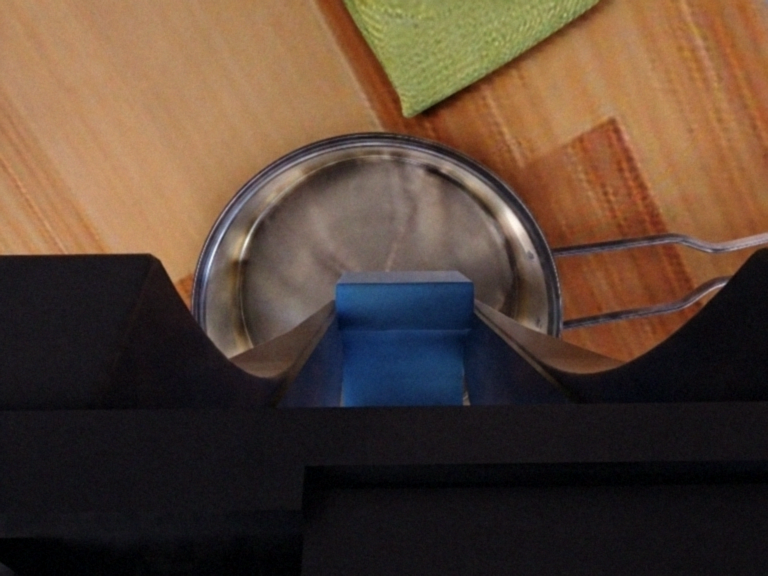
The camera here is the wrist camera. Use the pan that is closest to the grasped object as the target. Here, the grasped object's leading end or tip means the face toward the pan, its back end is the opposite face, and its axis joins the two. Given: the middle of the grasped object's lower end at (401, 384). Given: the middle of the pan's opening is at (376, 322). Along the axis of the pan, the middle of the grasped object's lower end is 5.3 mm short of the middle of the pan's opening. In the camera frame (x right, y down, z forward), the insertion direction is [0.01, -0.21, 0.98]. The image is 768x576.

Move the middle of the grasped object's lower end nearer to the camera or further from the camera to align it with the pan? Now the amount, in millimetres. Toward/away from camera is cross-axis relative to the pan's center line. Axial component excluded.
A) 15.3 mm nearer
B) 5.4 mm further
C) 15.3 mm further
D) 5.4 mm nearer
A

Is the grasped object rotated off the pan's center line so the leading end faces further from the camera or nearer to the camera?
Further

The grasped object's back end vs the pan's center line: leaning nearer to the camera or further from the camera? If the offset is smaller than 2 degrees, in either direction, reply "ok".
Nearer

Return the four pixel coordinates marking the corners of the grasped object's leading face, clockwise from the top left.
(343, 271), (458, 270), (458, 493), (347, 494)

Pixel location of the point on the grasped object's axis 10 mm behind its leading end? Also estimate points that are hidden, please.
(403, 395)

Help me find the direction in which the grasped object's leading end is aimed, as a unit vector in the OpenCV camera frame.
[0.00, -0.12, 0.99]

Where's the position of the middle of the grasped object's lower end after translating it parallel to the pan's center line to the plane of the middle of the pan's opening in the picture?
(401, 377)

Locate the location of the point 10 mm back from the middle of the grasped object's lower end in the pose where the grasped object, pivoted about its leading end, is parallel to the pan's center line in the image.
(402, 399)
